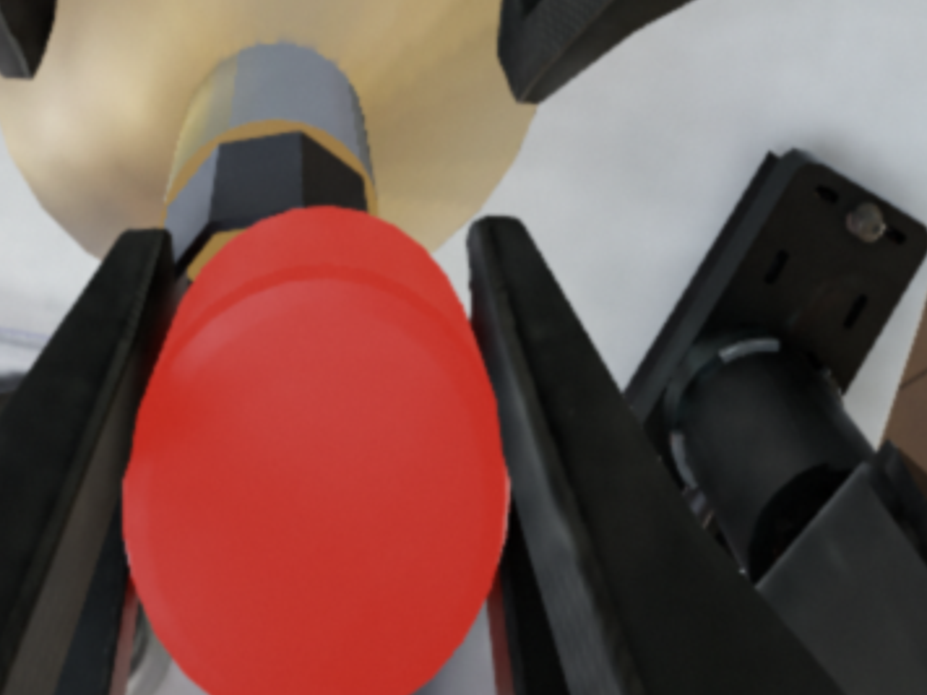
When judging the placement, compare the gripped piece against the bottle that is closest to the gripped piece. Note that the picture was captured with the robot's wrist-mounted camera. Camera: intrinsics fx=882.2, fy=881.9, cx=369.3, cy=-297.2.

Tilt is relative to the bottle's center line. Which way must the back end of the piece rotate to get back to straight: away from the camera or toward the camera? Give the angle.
Away from the camera, 16.1°
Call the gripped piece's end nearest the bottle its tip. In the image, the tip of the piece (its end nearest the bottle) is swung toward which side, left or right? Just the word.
right
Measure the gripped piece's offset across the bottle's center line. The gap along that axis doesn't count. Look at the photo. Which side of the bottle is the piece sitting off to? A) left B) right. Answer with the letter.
B
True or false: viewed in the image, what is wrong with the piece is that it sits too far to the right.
True
